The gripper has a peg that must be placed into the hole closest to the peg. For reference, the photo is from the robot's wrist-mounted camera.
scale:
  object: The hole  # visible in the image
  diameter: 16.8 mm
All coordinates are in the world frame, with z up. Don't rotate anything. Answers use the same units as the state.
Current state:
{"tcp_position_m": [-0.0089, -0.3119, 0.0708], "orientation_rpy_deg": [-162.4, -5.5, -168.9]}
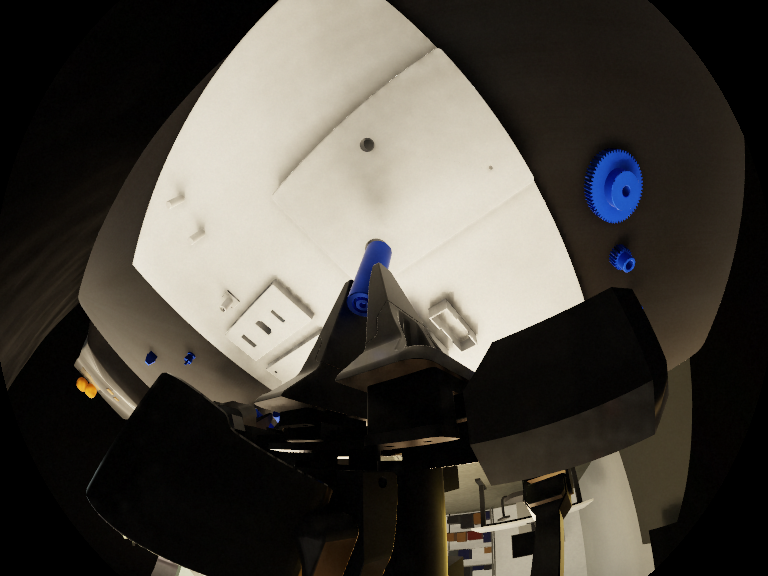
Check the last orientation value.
[-162.4, -5.5, -168.9]

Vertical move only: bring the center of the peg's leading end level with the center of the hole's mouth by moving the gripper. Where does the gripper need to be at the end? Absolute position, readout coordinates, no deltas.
[-0.0089, -0.3119, 0.0480]

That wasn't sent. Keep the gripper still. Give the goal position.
[-0.0089, -0.3119, 0.0708]
